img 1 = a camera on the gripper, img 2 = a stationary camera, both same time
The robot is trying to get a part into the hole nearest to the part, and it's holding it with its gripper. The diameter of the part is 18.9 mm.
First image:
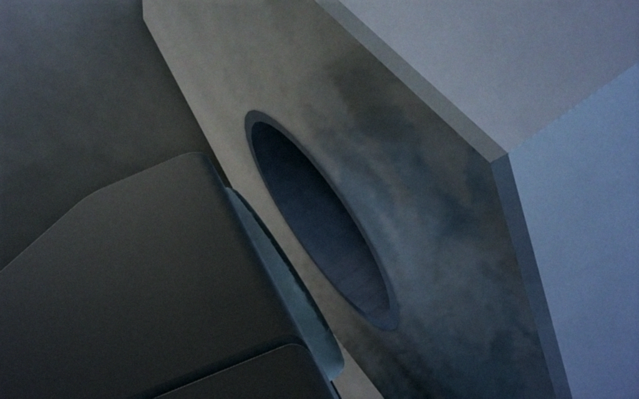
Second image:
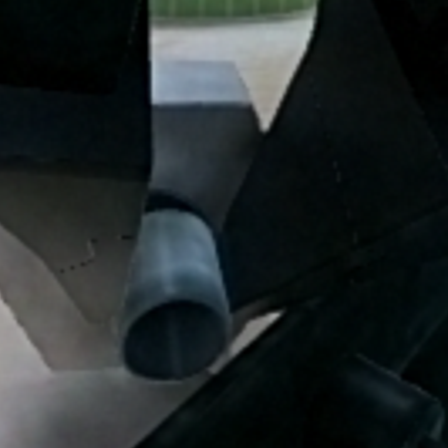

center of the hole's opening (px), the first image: [316, 222]
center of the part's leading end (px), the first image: [288, 275]
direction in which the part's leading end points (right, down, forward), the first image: [0.83, -0.52, 0.18]
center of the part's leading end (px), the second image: [163, 250]
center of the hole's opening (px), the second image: [150, 241]
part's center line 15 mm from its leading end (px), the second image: [170, 310]
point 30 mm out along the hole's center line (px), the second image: [160, 358]
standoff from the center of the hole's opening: 4.8 mm
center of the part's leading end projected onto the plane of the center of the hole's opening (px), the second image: [161, 235]
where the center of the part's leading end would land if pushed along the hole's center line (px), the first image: [331, 245]
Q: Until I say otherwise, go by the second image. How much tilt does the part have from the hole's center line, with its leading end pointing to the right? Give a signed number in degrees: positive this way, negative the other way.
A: 0
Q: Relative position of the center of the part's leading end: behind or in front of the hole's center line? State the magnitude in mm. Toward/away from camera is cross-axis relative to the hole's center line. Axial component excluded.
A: 1.0 mm in front
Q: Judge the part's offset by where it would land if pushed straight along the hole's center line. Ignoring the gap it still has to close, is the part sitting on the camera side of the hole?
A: Yes
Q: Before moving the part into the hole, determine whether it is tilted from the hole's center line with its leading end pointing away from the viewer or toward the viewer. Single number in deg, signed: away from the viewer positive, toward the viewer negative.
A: -5
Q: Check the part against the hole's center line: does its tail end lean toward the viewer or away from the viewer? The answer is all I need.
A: away
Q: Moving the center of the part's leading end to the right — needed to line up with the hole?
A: no
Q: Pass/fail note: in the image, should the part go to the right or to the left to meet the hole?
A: To the left
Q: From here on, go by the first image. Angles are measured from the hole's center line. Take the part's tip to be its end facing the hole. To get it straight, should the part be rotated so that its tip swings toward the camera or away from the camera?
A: Away from the camera
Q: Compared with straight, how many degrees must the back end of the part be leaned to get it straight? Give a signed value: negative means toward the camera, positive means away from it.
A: -4°
